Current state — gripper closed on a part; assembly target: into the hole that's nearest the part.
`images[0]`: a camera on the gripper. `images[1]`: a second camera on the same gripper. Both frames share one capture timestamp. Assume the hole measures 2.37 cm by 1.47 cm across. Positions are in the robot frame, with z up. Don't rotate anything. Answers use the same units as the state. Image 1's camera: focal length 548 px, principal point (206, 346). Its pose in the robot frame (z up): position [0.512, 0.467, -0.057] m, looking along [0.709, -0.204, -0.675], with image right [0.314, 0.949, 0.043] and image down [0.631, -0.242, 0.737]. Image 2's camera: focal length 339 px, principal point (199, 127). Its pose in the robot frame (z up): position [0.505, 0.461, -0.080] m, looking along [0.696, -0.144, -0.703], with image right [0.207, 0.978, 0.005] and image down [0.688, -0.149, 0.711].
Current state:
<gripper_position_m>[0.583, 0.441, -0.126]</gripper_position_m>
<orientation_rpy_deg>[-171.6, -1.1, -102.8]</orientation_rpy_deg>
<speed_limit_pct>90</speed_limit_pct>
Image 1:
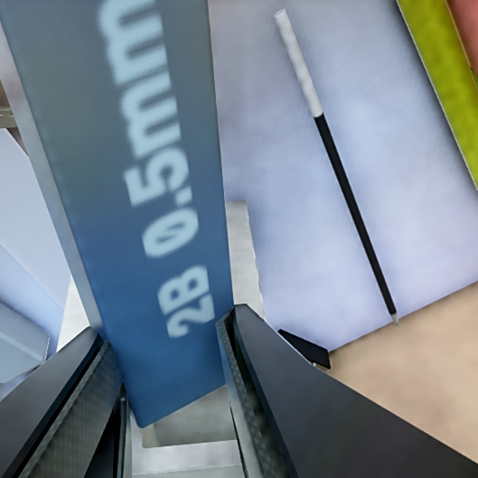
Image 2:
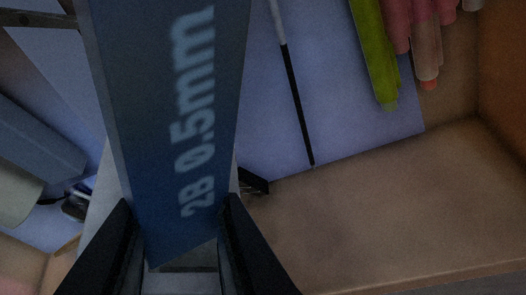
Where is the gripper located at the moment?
[0.583, 0.441, -0.126]
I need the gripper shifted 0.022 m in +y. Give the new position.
[0.583, 0.463, -0.126]
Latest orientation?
[-171.6, -1.1, -102.8]
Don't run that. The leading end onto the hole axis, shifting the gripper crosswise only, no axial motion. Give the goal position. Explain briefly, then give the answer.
Now at [0.583, 0.441, -0.126]
Move by [0.000, 0.002, -0.001]
x: 0.583 + 0.000 = 0.583
y: 0.441 + 0.002 = 0.443
z: -0.126 - 0.001 = -0.127
Answer: [0.583, 0.443, -0.127]
